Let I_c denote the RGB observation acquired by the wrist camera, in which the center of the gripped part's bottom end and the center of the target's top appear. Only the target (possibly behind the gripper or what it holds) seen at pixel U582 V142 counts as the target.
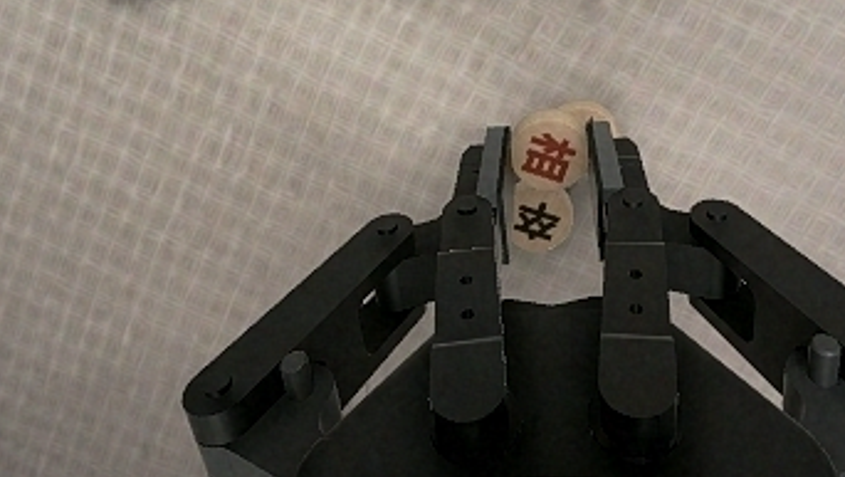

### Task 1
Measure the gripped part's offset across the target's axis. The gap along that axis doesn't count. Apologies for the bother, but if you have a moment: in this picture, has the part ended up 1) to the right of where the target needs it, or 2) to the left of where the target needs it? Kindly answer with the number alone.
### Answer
2

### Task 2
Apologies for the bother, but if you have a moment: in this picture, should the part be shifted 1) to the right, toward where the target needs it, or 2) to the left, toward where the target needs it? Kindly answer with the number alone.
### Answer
1

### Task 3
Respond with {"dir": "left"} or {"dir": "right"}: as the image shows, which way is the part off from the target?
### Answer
{"dir": "left"}

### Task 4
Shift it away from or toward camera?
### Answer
Away

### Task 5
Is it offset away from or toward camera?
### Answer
Toward

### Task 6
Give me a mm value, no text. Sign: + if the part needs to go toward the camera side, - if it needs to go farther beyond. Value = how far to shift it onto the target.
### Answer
-4.9
